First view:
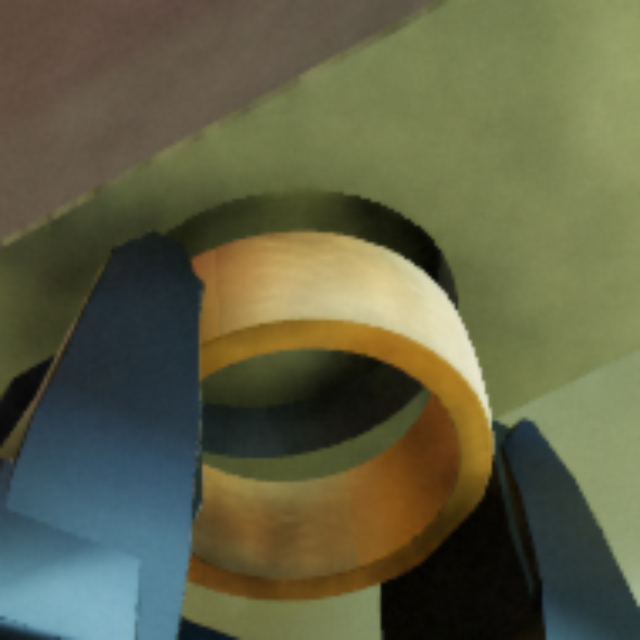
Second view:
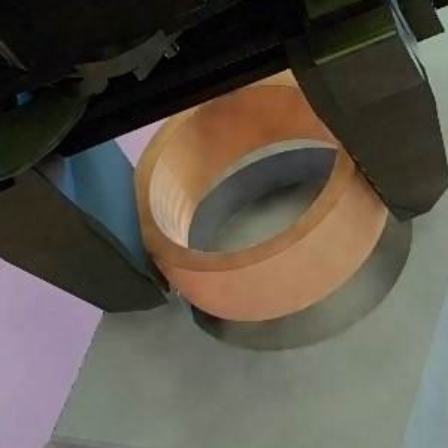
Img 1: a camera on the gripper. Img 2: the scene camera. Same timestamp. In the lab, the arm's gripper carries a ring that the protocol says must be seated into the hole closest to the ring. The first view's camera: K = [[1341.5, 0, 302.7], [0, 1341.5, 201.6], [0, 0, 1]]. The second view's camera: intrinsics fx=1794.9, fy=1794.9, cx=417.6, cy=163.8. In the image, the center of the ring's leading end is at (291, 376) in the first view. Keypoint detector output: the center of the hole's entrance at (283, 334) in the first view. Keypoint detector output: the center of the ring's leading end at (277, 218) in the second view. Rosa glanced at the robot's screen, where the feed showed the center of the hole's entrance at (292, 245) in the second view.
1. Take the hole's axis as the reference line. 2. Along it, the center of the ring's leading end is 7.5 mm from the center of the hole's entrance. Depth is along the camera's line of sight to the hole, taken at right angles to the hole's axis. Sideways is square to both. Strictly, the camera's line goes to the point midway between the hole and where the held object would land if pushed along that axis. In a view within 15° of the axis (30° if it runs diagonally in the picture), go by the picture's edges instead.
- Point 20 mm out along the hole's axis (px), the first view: (311, 463)
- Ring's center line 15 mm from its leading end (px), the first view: (301, 472)
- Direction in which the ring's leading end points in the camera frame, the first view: [-0.08, -0.55, 0.83]
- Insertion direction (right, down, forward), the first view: [-0.16, -0.60, 0.79]
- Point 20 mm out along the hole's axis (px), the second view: (257, 173)
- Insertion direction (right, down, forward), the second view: [0.22, 0.61, 0.76]
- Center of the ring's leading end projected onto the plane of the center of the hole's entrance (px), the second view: (289, 244)
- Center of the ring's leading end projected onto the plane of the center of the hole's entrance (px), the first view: (282, 331)
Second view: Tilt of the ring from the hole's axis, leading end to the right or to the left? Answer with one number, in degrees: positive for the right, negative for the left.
+6
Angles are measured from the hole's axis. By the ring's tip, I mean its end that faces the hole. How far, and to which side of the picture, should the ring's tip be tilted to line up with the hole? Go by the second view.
6° to the left
